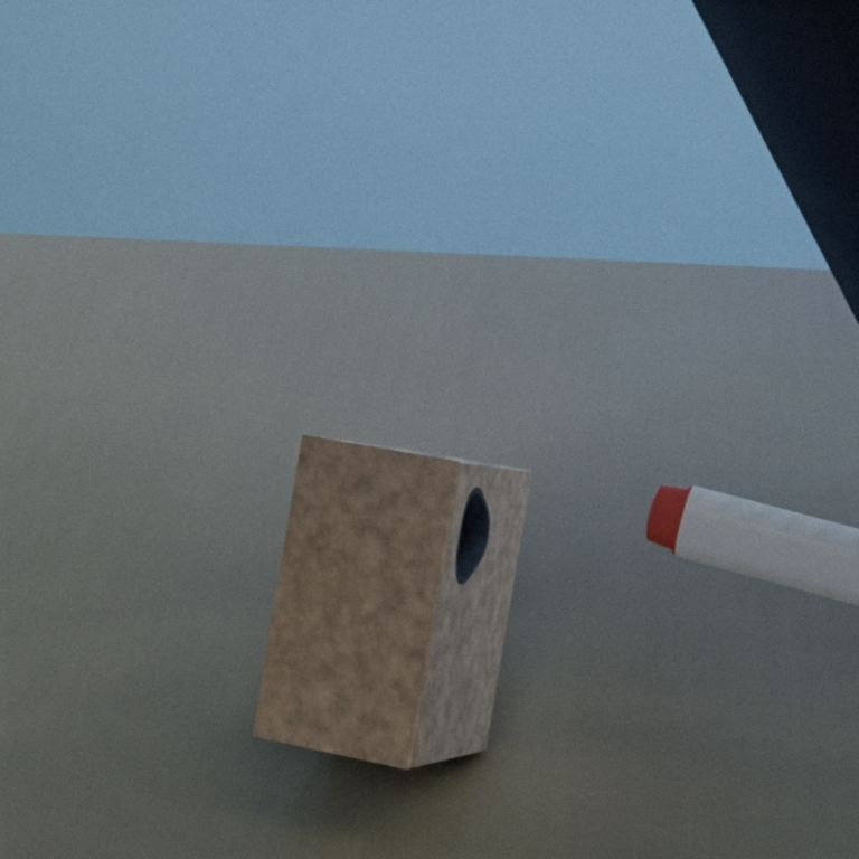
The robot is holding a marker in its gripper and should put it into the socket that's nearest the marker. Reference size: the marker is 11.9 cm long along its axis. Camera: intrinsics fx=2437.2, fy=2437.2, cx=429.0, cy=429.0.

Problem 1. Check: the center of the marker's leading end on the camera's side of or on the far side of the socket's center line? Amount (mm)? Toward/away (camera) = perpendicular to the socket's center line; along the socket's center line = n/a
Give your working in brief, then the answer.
Leading end at (652, 511), socket at (472, 536)
Gap along the axis ≈ 30.3 mm
Pushed straight in, it lands at (487, 483)
Its miss has a component of 5.8 px away from the camera
Scale that way ≈ 1.74 px/mm
Offset = 5.8 / 1.74 = 3.3 mm
=> Far side, 3.3 mm
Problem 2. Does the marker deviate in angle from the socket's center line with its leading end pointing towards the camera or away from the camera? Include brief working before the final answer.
Leading end at (652, 511)
30 mm back along its center line: (822, 557)
If it were straight, that would be at (824, 541)
The difference has a component of 1.4 px away from the camera
At about 1.02 px/mm, that's 1.4 / 1.02 = 1.4 mm
Its back end leans asin(1.4 / 30) = 3° that way, so its leading end points towards the camera
=> Towards
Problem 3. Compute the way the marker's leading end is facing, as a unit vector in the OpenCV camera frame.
[-0.93, -0.25, 0.29]
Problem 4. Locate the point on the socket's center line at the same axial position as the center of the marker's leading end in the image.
(638, 566)
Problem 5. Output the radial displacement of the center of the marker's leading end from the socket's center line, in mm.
10.1 mm
